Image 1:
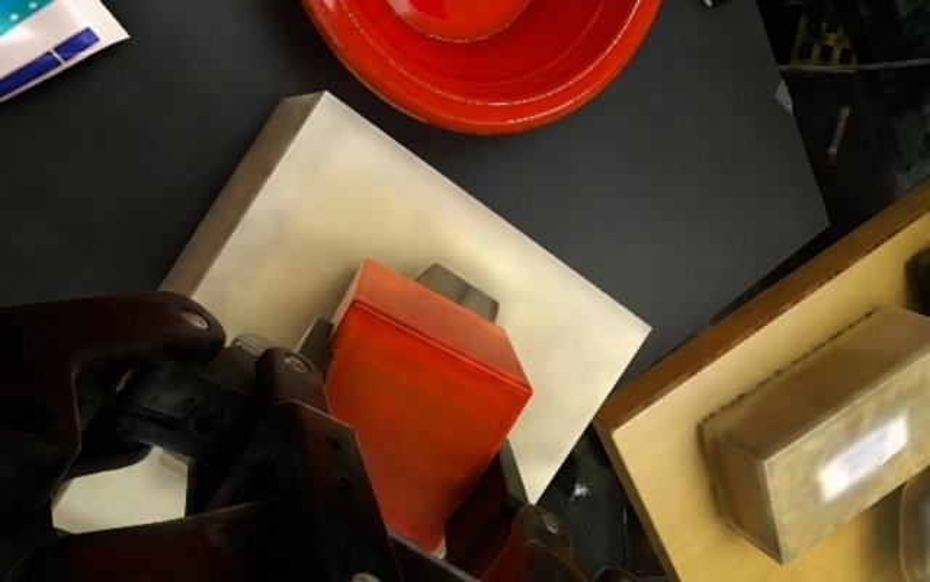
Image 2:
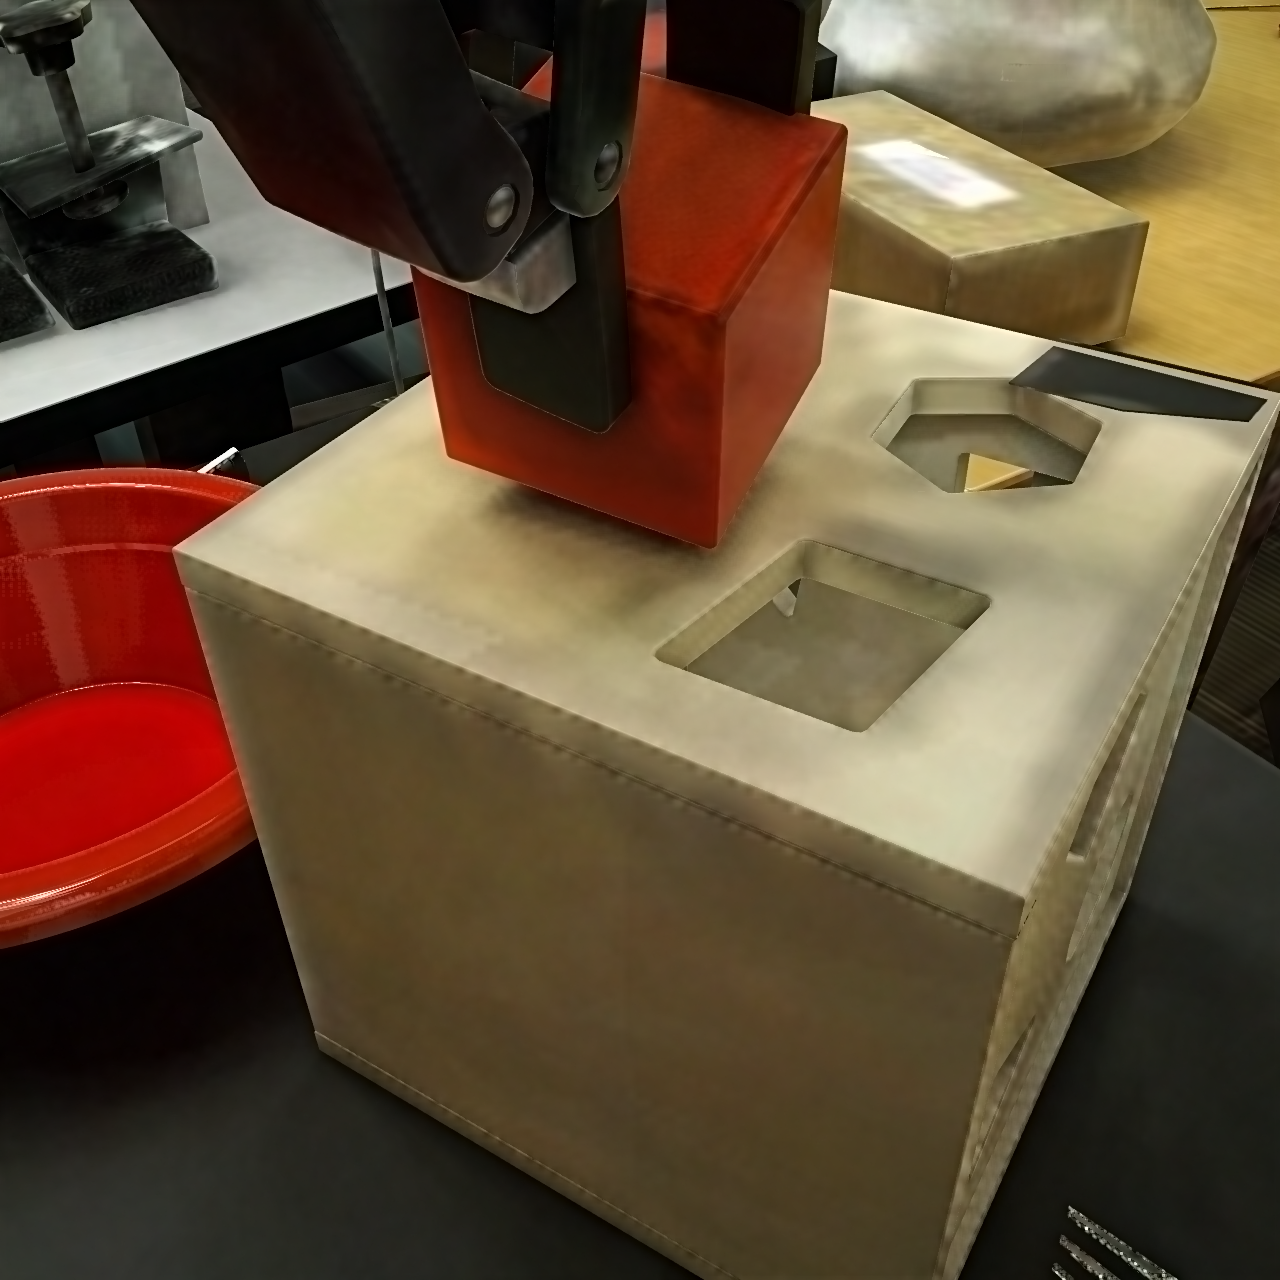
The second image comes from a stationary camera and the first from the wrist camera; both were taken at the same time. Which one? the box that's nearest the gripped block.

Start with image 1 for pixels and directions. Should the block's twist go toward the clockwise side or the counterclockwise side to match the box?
clockwise
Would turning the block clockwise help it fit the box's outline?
Yes.
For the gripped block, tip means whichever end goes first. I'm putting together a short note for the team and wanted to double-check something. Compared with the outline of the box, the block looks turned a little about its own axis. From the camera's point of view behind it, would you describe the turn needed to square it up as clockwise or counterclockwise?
Clockwise
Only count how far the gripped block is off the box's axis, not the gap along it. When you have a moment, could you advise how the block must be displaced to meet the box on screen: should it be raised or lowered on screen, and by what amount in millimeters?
Lowered, 21 mm
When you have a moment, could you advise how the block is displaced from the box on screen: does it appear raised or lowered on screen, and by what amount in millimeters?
Raised, 21 mm
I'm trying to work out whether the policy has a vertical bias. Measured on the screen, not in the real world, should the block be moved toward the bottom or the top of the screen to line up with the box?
Bottom
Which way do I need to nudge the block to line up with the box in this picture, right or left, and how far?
Left, 1 mm
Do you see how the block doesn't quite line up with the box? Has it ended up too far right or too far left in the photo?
It's ended up too far right.
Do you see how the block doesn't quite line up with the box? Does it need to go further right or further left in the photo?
It needs to go further left.
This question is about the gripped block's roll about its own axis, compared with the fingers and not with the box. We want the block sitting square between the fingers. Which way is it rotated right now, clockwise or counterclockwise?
Right now it's rotated counterclockwise, by 7°.
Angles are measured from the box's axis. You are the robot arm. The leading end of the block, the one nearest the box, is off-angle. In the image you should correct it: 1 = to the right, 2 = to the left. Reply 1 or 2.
2
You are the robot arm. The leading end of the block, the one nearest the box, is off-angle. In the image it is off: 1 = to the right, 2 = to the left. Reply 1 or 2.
1
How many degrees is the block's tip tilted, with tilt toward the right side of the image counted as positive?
15°
